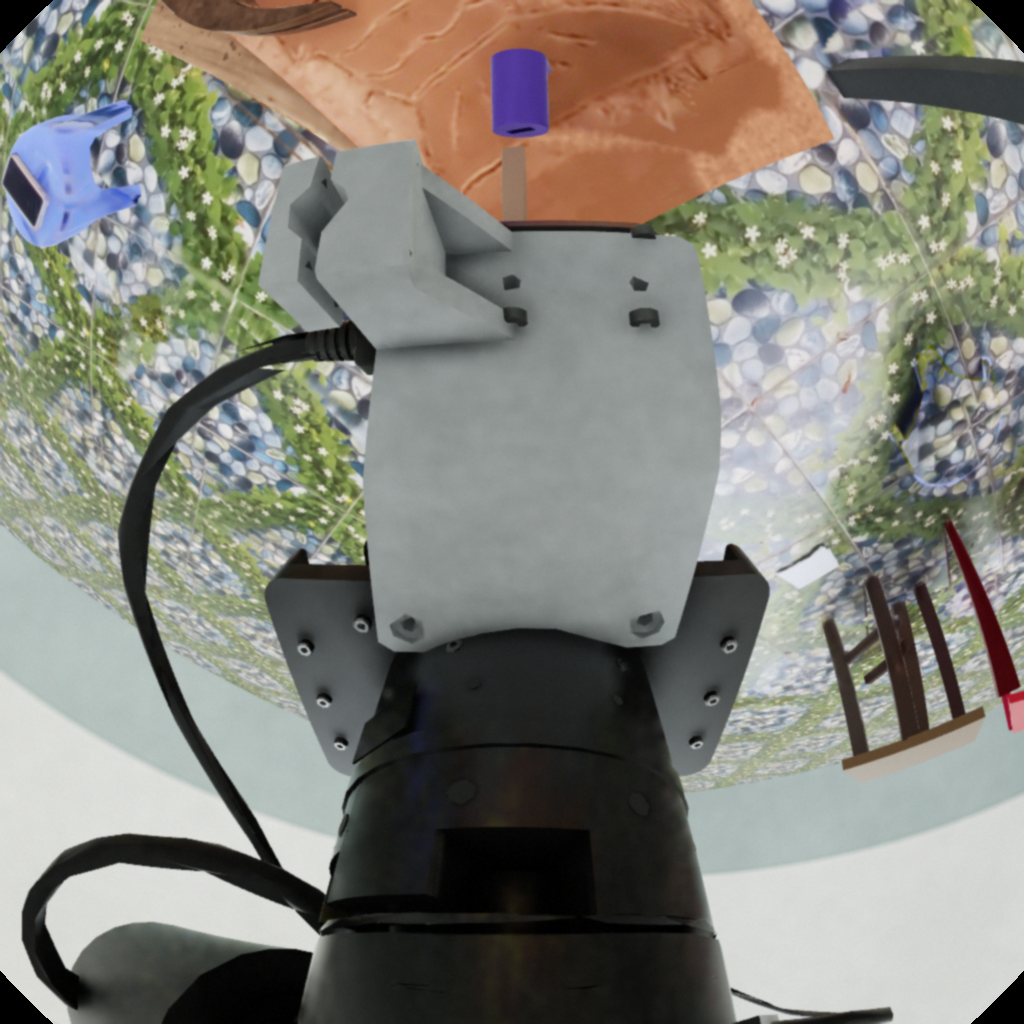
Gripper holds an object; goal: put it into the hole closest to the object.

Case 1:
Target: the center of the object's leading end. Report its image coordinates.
x=513, y=147

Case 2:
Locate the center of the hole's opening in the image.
x=520, y=130

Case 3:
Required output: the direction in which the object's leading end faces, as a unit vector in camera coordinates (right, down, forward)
[-0.02, -0.88, -0.48]

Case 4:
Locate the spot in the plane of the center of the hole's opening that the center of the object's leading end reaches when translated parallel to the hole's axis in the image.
x=512, y=127

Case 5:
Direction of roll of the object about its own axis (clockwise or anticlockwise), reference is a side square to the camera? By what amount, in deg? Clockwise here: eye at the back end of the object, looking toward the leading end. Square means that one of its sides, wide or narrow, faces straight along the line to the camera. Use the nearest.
Anticlockwise, 29 deg

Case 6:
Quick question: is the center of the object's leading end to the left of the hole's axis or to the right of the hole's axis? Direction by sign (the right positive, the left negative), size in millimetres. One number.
-2.4

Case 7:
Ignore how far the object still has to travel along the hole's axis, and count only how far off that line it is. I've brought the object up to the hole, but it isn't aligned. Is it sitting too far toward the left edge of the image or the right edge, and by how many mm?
The left edge, 2.4 mm

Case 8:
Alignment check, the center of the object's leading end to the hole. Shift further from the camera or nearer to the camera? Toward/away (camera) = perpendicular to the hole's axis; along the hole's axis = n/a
Further

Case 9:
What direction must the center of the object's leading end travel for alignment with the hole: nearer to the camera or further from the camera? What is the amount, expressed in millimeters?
Further, 3.9 mm
